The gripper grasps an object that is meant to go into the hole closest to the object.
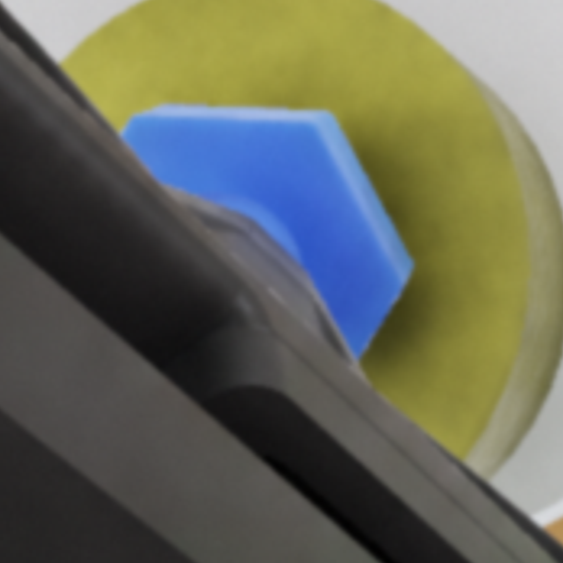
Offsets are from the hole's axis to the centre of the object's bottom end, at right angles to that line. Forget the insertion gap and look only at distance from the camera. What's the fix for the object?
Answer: Move it away from the camera.

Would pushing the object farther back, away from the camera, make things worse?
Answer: No

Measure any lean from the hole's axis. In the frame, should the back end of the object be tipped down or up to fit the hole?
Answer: up

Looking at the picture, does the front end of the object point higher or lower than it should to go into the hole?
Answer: higher

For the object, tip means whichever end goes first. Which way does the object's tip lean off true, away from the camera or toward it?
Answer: Away

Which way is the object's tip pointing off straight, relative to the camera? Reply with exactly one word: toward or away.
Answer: away

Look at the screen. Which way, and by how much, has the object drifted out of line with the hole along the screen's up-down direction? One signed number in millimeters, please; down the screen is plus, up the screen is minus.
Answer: -1.4 mm
